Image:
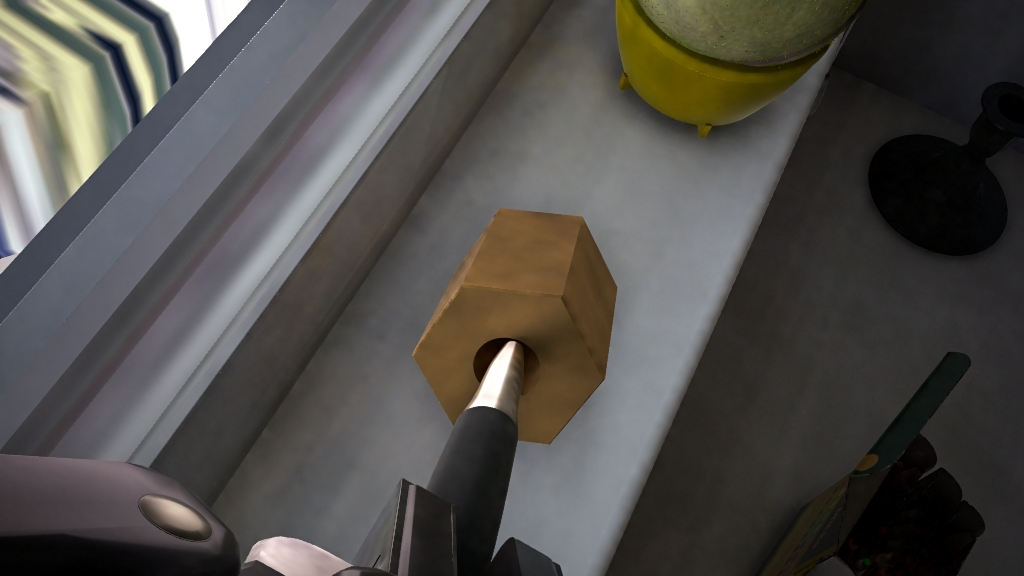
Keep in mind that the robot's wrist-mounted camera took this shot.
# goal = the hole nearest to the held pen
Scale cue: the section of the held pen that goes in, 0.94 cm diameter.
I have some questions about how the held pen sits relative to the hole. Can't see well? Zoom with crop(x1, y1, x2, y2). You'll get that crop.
crop(390, 260, 610, 480)
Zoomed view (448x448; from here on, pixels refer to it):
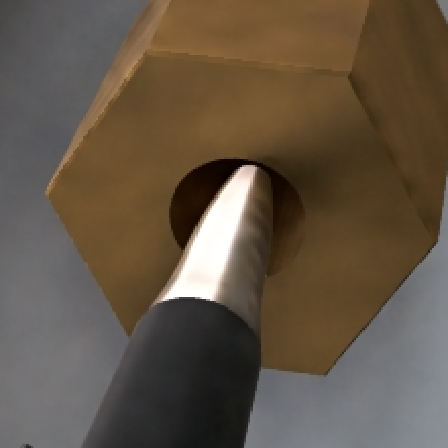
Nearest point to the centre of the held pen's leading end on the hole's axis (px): (235, 226)
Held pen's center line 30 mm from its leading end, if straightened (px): (189, 369)
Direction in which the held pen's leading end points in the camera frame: [0.18, -0.50, 0.85]
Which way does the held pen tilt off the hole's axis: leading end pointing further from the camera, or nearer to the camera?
Nearer
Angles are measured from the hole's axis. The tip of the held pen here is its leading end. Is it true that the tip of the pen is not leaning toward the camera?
No
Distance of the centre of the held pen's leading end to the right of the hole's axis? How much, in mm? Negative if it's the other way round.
0.1
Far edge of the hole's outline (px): (219, 276)
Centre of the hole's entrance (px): (238, 220)
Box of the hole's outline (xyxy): [169, 158, 307, 280]
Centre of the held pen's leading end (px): (251, 180)
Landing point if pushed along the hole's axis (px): (253, 174)
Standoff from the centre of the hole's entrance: 1.2 mm
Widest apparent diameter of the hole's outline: 139 px
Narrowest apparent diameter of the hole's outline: 120 px
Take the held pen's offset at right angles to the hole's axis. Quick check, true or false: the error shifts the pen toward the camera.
True
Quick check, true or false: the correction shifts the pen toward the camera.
False
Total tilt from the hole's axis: 6°
